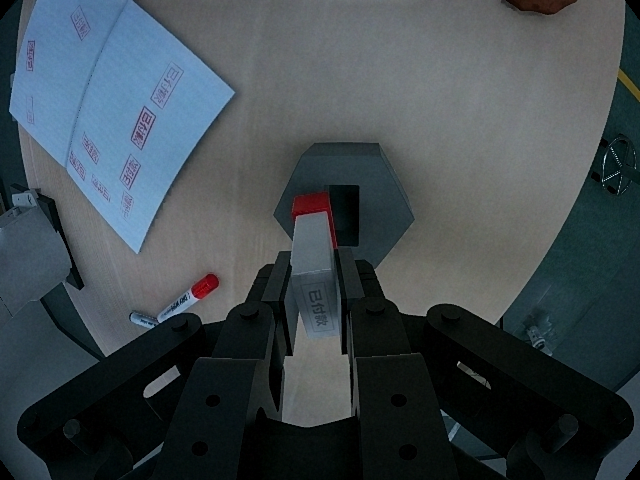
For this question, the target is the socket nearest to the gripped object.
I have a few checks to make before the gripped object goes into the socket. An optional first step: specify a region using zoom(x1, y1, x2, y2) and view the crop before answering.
zoom(190, 170, 410, 390)
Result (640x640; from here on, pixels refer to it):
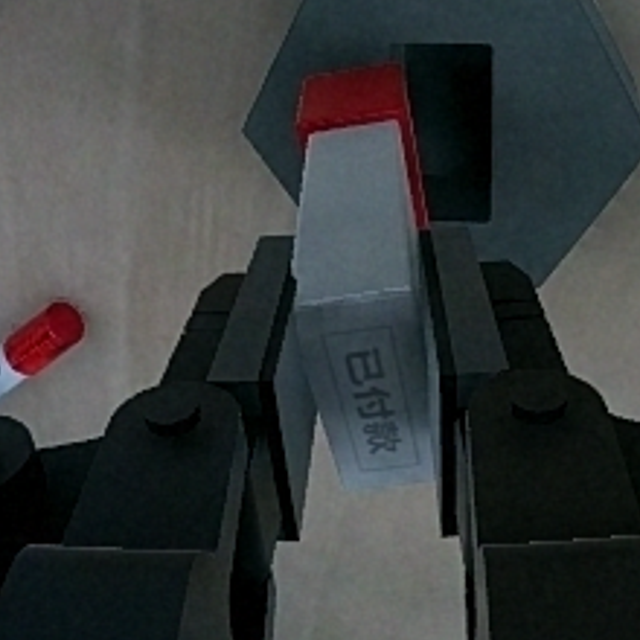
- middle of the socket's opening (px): (442, 137)
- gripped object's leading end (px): (369, 157)
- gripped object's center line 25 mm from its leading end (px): (370, 227)
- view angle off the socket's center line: 26.8°
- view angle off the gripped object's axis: 27.5°
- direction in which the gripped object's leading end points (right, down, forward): [-0.02, -0.51, 0.86]
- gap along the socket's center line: 5.8 mm
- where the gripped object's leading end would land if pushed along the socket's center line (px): (374, 144)
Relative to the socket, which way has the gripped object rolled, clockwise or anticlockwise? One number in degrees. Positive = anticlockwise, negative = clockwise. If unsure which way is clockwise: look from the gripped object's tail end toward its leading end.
6.5
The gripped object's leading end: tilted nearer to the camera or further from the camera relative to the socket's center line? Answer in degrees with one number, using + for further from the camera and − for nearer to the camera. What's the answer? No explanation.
3.2
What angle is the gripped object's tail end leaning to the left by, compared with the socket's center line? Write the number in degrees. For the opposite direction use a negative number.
-10.5
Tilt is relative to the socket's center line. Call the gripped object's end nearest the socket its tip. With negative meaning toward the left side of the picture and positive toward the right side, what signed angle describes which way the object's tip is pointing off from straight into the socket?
-10.5°
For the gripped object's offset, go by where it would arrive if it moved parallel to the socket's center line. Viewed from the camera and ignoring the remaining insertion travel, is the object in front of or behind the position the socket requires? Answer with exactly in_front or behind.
behind
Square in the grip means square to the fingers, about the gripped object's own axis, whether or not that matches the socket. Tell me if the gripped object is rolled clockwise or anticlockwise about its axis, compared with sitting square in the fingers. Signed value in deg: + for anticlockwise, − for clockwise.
6.5
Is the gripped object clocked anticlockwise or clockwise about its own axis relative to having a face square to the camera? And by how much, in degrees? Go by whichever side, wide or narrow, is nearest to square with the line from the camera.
8.9° anticlockwise
